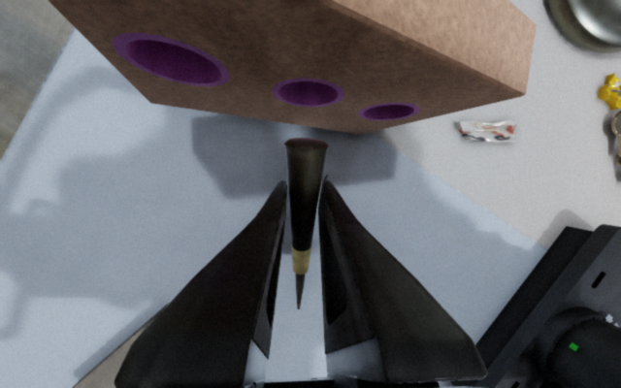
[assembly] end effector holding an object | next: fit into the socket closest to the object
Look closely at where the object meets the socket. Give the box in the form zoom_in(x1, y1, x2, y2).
zoom_in(180, 40, 470, 330)
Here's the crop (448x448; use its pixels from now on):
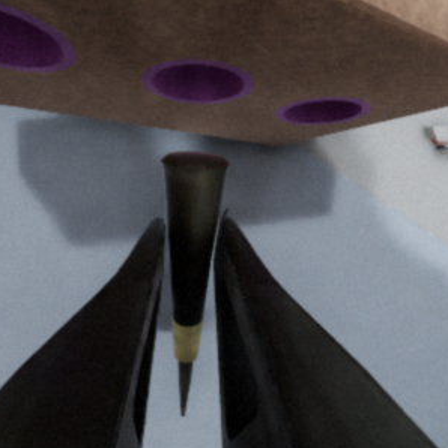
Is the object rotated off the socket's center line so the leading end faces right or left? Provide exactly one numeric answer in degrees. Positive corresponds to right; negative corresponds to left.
1
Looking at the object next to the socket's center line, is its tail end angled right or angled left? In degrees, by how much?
left, 1 degree
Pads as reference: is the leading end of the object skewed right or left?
left
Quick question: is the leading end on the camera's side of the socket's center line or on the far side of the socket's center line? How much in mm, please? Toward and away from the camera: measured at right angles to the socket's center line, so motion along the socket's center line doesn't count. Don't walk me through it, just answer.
camera's side, 0.6 mm
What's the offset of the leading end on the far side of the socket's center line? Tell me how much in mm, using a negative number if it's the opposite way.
-0.6
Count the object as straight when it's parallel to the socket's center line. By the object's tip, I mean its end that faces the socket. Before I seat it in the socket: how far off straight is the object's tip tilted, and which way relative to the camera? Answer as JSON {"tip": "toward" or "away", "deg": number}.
{"tip": "toward", "deg": 18}
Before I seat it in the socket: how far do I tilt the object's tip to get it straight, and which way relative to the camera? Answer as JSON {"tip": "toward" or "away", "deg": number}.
{"tip": "away", "deg": 18}
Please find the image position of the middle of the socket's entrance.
(198,85)
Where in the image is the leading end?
(196,153)
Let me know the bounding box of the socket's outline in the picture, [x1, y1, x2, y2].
[151, 64, 244, 101]
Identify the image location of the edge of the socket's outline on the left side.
(151,83)
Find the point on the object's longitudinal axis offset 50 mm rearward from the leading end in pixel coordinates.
(188,306)
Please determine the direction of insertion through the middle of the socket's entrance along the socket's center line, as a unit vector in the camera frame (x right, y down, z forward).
[0.04, -0.99, -0.11]
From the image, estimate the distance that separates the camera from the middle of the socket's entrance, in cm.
8.9 cm
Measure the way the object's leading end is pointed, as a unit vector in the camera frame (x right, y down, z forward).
[0.06, -0.91, -0.41]
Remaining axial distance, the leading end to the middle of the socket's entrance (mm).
17.6 mm
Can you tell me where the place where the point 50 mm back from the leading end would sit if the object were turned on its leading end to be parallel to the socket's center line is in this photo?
(189,333)
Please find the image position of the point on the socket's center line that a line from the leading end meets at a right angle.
(195,154)
